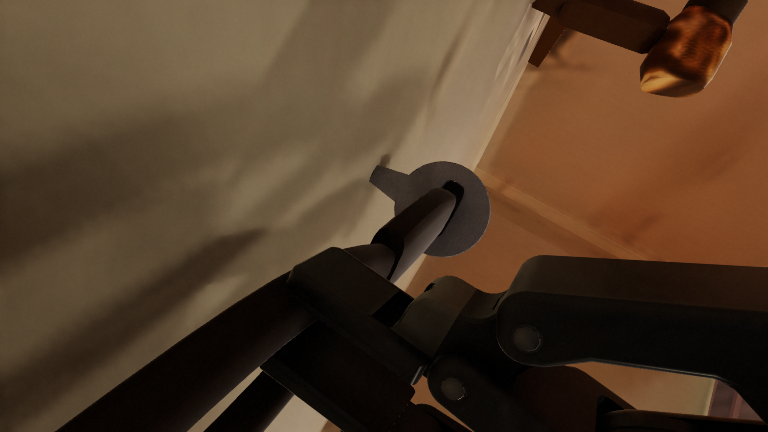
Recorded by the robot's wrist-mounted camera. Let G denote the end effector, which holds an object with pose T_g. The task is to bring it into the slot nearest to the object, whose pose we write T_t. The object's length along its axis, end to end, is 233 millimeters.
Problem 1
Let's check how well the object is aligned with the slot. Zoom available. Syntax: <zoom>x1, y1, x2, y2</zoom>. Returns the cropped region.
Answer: <zoom>330, 160, 490, 320</zoom>
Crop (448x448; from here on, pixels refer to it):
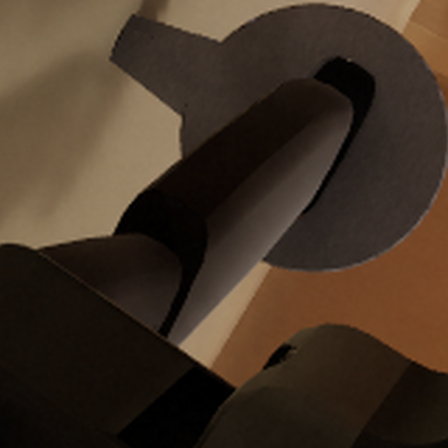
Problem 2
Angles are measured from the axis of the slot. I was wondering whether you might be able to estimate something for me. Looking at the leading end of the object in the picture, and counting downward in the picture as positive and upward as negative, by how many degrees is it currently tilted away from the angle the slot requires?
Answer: -15°
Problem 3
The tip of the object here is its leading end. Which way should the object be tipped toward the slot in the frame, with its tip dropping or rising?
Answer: dropping
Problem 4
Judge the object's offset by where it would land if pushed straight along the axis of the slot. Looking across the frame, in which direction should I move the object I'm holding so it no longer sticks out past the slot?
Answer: To the right.
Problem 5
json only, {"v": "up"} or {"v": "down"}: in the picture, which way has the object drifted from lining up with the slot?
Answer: {"v": "down"}
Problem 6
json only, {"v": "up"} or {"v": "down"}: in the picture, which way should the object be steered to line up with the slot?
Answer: {"v": "up"}
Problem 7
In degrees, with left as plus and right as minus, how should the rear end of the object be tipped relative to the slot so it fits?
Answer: -13°
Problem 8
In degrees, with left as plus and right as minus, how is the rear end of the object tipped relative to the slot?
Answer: +13°
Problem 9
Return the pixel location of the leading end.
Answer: (301, 145)
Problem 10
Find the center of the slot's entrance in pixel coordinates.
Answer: (312, 138)
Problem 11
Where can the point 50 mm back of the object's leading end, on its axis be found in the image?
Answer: (208, 233)
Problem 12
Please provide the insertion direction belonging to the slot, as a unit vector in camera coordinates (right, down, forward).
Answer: [0.19, -0.03, 0.98]
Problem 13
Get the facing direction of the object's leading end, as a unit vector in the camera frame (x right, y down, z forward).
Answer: [0.40, -0.30, 0.87]
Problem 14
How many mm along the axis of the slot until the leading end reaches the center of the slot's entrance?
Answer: Unclear from nearly end-on: about 0 to 29 mm. A side view would settle it.
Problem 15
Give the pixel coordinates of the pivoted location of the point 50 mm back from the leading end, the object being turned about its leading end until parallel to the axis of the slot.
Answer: (274, 153)
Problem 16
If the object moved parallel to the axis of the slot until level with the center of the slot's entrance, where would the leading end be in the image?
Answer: (305, 144)
